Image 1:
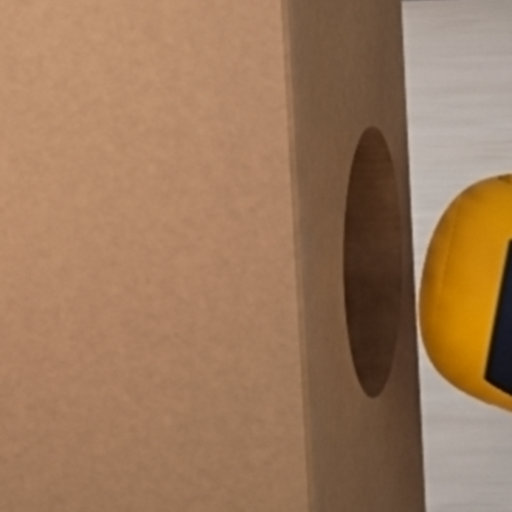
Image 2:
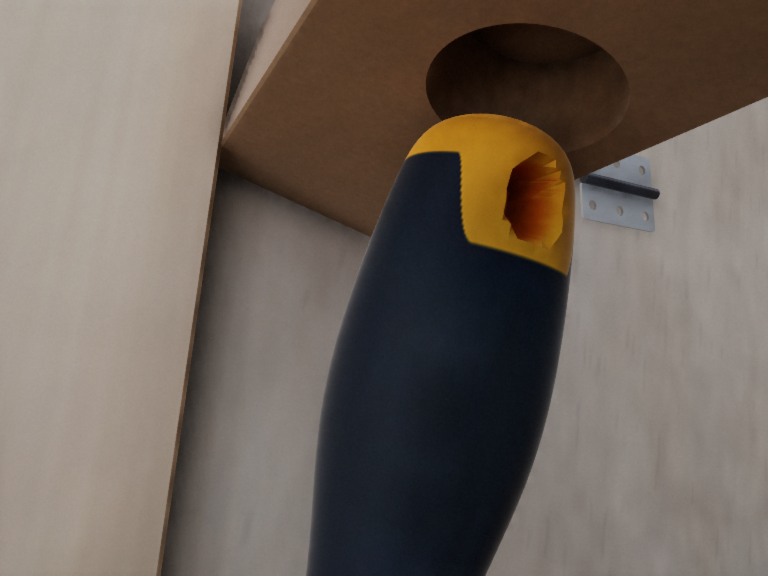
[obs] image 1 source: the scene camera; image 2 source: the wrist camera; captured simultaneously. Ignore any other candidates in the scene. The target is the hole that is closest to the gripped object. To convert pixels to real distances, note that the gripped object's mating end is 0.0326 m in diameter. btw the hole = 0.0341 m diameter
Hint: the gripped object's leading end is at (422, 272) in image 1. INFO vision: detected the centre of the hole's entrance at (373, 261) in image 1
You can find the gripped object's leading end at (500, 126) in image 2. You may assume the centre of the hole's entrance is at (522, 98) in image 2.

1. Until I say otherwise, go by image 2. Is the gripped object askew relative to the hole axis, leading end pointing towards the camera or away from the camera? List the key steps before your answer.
If it were straight, the gripped object would be seen about 55° from end-on
It's seen about 69° from end-on
Its back end leans 69 - 55 = 14° away from the camera, so its leading end points towards the camera
Final answer: towards
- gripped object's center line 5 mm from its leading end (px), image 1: (463, 279)
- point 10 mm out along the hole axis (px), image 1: (453, 262)
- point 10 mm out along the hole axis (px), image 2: (511, 149)
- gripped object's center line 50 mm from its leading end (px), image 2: (426, 426)
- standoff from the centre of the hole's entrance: 6.7 mm
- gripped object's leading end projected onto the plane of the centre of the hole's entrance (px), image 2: (508, 93)
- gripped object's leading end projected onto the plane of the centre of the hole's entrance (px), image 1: (369, 271)

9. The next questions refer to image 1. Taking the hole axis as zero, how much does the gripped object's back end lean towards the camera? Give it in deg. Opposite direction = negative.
-9

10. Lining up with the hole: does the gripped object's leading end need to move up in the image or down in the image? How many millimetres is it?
up, 1.2 mm

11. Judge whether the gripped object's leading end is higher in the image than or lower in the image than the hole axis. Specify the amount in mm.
lower, 1.2 mm
